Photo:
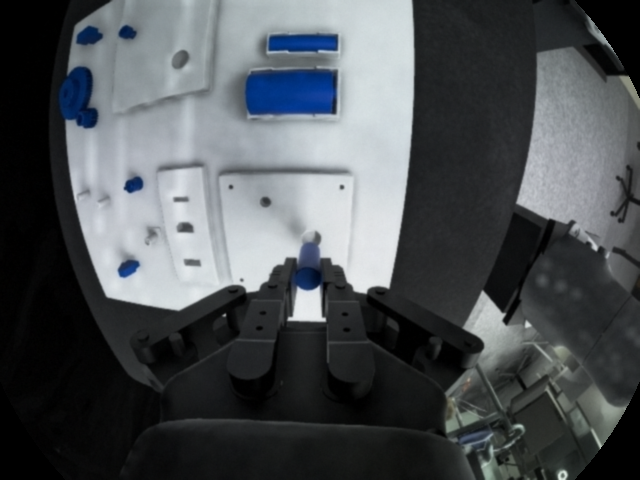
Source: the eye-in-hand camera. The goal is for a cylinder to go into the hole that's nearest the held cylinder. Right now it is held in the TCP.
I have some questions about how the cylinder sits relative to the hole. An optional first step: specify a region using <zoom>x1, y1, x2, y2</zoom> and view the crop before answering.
<zoom>280, 220, 380, 320</zoom>
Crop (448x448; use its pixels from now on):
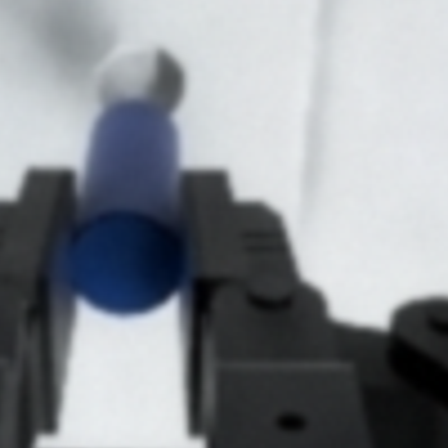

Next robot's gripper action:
Tilt the cylinder's back end 7° away from the camera, pivoting on its leading end. Move the cylinder 3 mm towards the camera. Then guide it straight in.
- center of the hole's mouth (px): [138, 85]
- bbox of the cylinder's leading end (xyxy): [89, 98, 180, 183]
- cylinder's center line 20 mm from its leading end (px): [131, 184]
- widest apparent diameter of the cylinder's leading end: 90 px
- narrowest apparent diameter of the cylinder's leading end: 84 px
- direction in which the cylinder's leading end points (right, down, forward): [-0.01, -0.30, 0.95]
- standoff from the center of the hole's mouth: 17 mm
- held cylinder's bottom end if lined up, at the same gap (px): [136, 125]
